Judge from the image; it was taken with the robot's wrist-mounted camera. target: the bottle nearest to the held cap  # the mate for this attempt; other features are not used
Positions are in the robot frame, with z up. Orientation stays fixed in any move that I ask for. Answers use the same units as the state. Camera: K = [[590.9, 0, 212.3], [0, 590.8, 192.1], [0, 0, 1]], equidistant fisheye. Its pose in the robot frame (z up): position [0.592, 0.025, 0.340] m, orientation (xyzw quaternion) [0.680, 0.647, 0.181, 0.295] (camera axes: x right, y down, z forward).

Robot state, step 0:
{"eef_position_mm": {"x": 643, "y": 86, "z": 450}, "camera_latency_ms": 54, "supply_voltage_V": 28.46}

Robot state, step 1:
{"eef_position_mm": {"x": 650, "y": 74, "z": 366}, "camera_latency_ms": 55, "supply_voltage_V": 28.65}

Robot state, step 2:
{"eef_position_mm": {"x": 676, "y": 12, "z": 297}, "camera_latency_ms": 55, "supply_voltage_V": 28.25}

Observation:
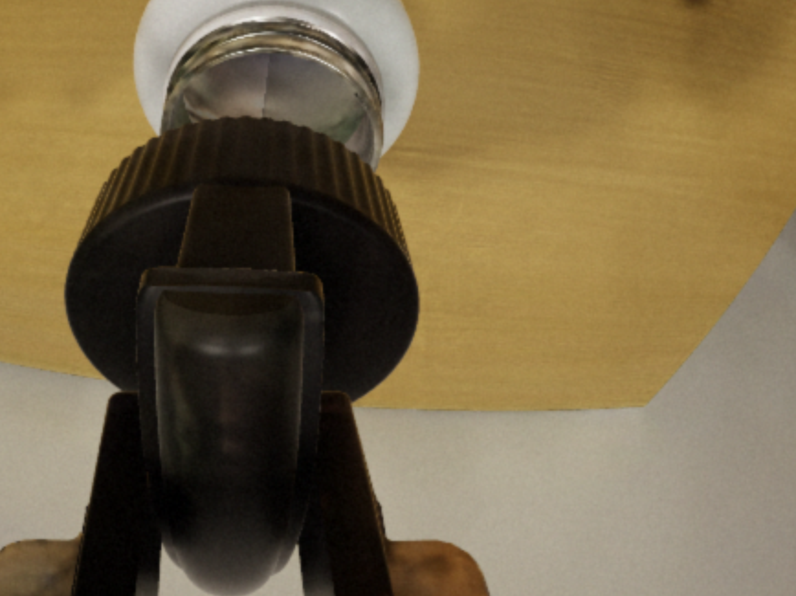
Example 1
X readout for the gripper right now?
676 mm
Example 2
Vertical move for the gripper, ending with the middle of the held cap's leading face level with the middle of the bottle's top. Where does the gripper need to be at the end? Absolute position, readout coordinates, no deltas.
{"x": 676, "y": 12, "z": 261}
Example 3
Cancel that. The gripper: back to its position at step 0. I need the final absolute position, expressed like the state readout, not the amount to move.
{"x": 643, "y": 86, "z": 450}
